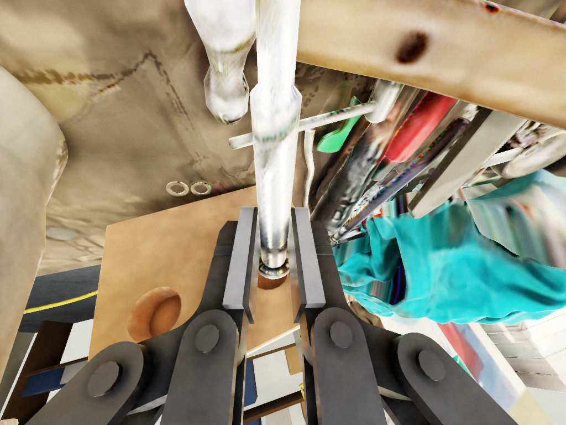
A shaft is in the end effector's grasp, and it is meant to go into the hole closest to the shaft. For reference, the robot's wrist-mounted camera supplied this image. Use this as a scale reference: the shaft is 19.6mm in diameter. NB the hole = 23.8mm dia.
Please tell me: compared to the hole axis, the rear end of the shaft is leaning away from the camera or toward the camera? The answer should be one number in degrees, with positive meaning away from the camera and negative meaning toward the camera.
8
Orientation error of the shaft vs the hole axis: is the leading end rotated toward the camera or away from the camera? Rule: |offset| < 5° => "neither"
toward
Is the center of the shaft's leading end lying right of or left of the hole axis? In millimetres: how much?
right, 3.1 mm
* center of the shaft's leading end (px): [273, 261]
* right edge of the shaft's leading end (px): [292, 260]
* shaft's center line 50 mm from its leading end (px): [274, 183]
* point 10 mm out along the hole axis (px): [267, 260]
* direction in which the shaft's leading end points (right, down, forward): [-0.04, 0.70, 0.71]
